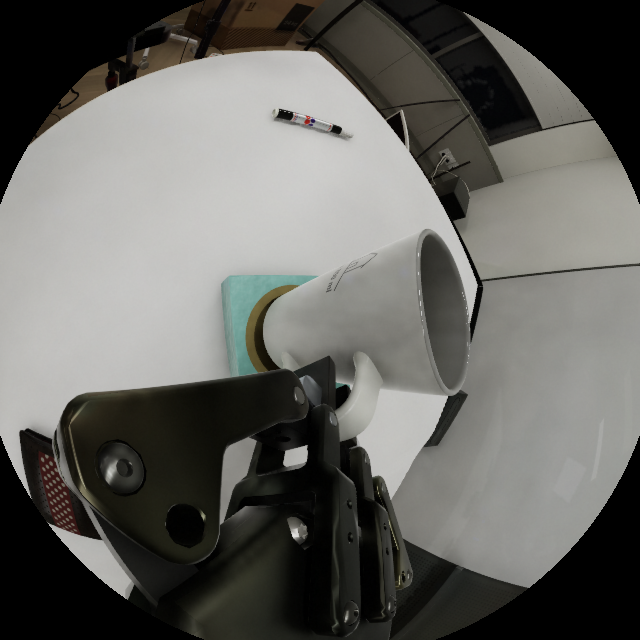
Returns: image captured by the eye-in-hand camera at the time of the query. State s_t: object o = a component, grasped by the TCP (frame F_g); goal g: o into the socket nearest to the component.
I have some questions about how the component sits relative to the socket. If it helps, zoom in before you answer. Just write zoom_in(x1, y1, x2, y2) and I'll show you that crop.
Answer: zoom_in(200, 230, 540, 570)
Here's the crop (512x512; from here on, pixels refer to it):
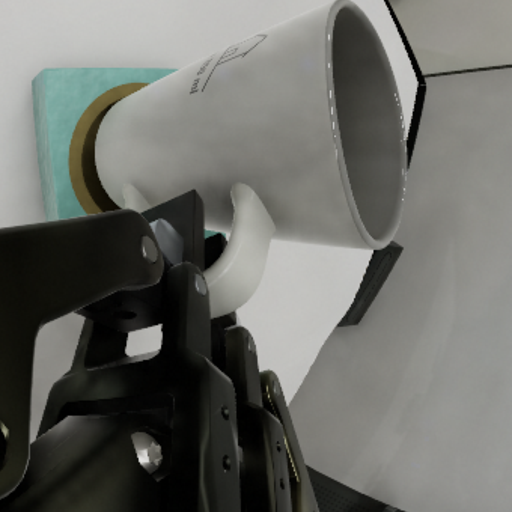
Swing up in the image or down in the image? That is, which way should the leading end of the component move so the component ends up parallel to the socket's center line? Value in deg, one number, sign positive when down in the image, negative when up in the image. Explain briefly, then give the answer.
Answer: Leading end at (148, 155)
50 mm back along its center line: (213, 145)
If it were straight, that would be at (204, 155)
The difference has a component of 10.1 px up in the image
At about 2.21 px/mm, that's 10.1 / 2.21 = 4.6 mm
Its back end leans asin(4.6 / 50) = 5° that way, so its leading end points down in the image
Final answer: -5
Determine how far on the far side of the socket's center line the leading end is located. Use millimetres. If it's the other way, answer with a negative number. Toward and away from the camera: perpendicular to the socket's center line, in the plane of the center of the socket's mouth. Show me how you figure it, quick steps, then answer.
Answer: Leading end at (148, 155), socket at (144, 160)
Gap along the axis ≈ 8.0 mm
Pushed straight in, it lands at (142, 155)
Its miss has a component of 2.5 px toward the camera
Scale that way ≈ 1.5 px/mm
Offset = 2.5 / 1.5 = 1.7 mm
Final answer: -1.7
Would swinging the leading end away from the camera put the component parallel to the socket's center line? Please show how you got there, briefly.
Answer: Leading end at (148, 155)
50 mm back along its center line: (213, 145)
If it were straight, that would be at (204, 155)
The difference has a component of 10.1 px away from the camera
At about 1.71 px/mm, that's 10.1 / 1.71 = 5.9 mm
Its back end leans asin(5.9 / 50) = 7° that way, so its leading end points toward the camera
Final answer: Yes
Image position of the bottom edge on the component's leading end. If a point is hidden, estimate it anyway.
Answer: (151, 217)
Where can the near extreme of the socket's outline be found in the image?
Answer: (81, 159)
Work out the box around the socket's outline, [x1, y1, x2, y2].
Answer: [82, 95, 196, 226]
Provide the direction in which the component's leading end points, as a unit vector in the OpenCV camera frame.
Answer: [-0.66, 0.13, 0.74]
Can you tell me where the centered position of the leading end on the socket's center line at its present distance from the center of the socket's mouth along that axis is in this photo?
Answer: (151, 161)
